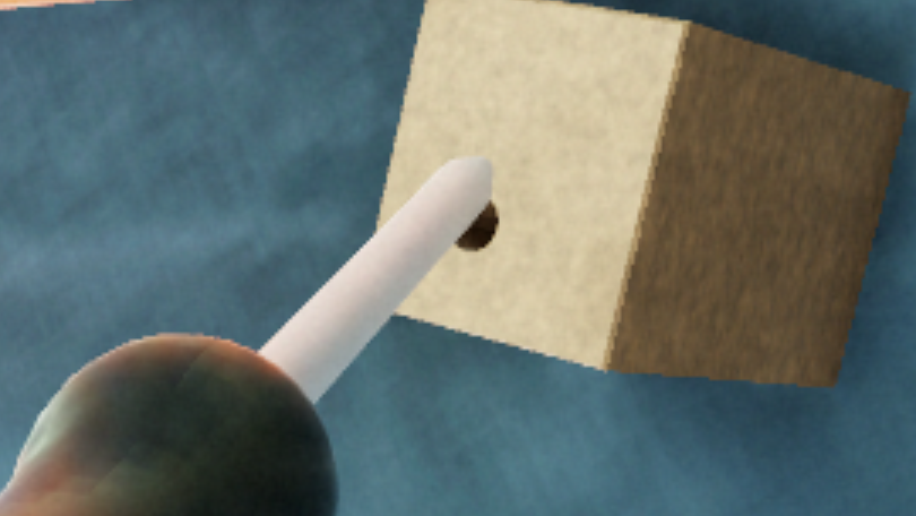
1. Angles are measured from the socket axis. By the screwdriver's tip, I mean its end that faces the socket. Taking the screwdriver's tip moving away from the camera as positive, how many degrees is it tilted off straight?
23°
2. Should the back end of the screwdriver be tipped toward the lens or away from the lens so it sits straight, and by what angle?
Away from the lens, 23°
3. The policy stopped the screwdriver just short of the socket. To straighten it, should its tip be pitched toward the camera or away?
Its tip should be pitched toward the camera.
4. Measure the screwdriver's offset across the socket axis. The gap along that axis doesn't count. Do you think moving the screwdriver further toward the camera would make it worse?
Yes
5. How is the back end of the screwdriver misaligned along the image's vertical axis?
Tilted down
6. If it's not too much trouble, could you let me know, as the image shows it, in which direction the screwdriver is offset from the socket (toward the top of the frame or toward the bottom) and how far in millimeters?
Toward the top of the frame, 6 mm
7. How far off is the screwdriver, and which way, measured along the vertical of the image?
6 mm toward the top
